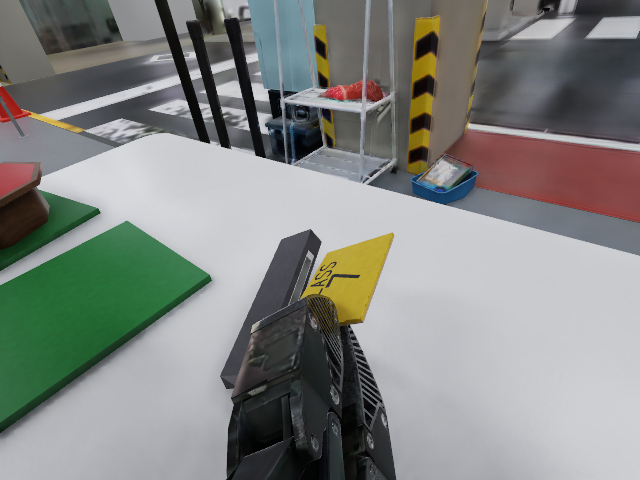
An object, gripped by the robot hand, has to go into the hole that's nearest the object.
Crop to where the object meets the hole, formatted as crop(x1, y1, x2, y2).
crop(230, 200, 440, 410)
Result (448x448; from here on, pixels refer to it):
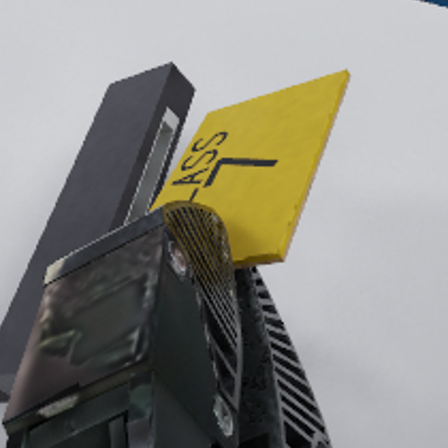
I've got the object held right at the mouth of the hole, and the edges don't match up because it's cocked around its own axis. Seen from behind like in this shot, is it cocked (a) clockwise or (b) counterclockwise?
a
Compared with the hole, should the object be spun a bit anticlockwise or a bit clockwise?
anticlockwise
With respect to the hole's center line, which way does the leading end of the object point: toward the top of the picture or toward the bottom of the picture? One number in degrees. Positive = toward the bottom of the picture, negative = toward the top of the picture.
1
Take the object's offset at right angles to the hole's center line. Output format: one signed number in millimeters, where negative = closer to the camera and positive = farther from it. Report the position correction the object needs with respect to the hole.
4
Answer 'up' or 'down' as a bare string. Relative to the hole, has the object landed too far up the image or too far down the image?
up
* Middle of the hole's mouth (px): [135, 219]
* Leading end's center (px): [166, 189]
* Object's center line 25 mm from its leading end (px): [238, 171]
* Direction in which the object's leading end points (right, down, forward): [-0.78, 0.27, 0.57]
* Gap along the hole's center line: 17 mm
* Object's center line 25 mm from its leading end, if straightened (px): [238, 173]
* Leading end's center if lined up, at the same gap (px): [179, 210]
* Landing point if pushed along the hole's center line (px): [122, 199]
